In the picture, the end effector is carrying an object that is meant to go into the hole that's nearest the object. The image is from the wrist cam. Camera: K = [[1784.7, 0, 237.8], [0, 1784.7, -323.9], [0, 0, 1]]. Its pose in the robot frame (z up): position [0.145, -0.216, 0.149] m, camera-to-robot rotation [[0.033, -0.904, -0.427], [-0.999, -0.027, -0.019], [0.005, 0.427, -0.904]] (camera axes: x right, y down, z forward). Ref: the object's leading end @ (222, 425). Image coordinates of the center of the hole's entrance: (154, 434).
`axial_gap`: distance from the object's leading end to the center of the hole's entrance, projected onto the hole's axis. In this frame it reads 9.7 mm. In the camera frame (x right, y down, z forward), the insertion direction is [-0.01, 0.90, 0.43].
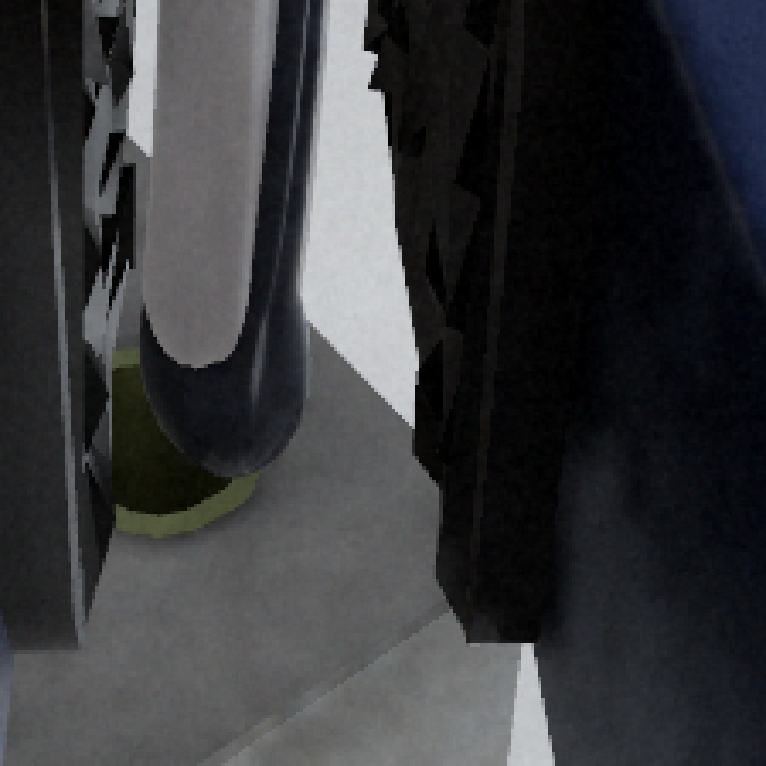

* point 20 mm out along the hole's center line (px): (152, 203)
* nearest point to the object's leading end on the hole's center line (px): (153, 326)
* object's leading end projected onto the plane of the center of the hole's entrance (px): (221, 536)
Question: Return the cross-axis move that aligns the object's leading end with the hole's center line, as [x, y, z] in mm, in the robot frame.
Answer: [-0.1, 4.5, -7.9]
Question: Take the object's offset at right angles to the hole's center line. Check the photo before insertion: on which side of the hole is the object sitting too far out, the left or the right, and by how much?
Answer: The right, 4.4 mm
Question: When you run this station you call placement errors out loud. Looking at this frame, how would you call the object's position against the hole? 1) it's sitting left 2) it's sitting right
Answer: 2
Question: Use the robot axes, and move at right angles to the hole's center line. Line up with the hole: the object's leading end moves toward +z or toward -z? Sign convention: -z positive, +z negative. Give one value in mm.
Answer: +7.9
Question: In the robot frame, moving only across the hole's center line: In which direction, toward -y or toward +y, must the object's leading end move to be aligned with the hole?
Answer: +y
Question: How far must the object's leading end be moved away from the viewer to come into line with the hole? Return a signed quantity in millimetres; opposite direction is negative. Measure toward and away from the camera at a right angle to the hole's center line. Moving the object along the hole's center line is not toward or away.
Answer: +8.0
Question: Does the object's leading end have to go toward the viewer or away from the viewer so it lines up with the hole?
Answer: away
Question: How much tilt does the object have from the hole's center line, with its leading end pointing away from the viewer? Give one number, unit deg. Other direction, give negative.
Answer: +1
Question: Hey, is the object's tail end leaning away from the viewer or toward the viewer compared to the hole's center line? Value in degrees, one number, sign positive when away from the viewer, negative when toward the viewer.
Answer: -1
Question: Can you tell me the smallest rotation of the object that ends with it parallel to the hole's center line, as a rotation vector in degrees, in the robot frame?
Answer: [0, 1, 0]
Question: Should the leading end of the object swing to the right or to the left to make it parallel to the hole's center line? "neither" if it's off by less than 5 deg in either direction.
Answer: neither
